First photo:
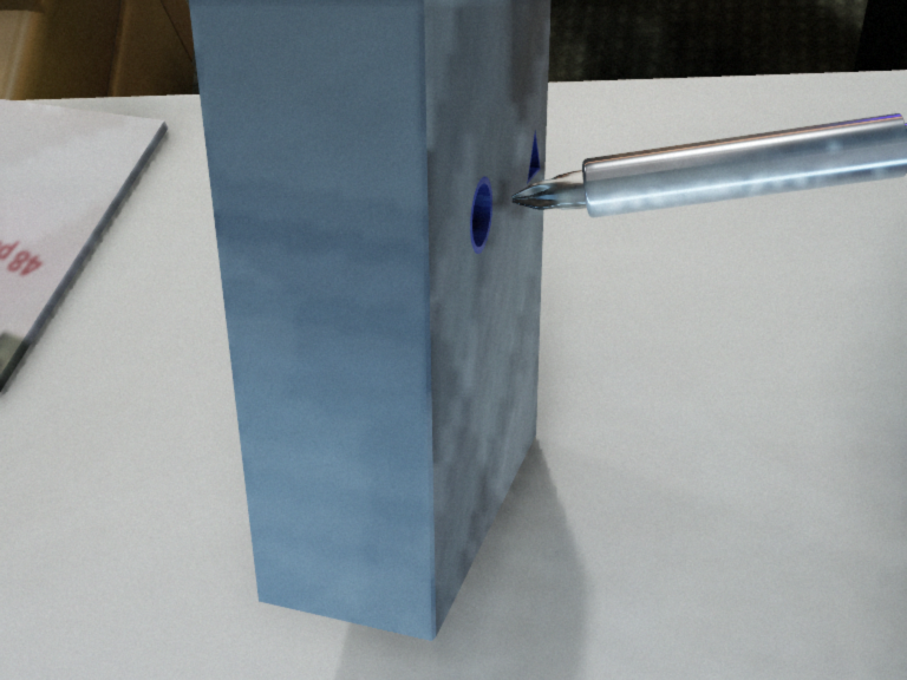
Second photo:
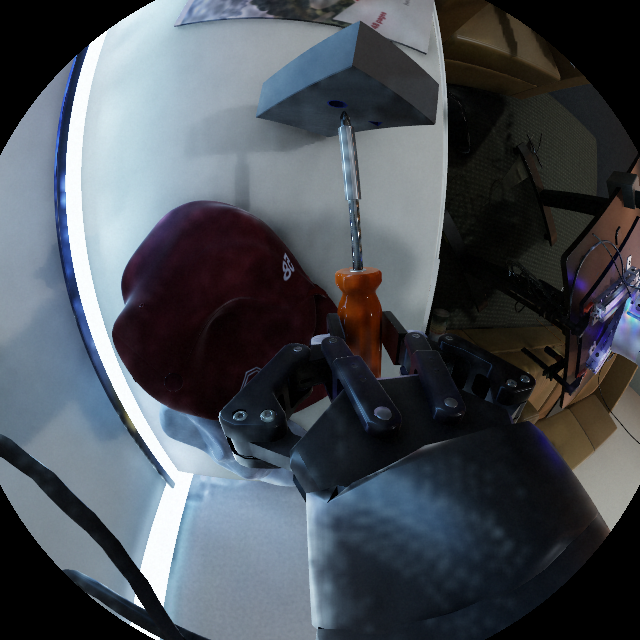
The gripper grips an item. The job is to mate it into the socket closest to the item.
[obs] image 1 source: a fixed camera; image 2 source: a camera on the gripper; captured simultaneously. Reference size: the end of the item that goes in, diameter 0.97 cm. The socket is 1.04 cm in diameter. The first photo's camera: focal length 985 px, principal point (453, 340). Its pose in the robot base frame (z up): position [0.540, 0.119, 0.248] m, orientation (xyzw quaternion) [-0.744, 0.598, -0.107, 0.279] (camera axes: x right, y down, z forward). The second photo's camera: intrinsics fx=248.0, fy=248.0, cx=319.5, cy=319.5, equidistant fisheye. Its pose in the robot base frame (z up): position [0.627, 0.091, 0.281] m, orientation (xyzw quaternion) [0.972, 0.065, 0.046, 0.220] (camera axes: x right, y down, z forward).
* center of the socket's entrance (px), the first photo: (481, 215)
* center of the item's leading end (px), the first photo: (512, 199)
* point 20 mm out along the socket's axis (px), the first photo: (603, 227)
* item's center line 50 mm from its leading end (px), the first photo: (831, 154)
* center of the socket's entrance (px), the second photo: (337, 104)
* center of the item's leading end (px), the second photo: (344, 111)
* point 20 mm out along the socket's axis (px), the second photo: (332, 131)
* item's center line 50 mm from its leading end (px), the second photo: (352, 184)
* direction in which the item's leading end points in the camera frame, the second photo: [-0.09, -0.92, -0.37]
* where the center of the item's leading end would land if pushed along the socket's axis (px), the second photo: (344, 106)
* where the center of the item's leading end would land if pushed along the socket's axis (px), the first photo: (489, 197)
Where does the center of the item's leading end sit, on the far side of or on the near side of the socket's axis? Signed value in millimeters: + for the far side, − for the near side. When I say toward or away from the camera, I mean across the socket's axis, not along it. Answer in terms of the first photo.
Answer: 3.9
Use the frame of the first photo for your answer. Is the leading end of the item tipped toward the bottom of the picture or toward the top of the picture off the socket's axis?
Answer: down
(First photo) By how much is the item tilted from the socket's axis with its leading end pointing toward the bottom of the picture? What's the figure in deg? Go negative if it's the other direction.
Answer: 13
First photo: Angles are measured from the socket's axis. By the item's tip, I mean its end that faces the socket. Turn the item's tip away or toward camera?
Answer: away
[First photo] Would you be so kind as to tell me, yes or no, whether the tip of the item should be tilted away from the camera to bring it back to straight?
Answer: Yes
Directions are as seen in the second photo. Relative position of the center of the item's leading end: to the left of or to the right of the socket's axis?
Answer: right
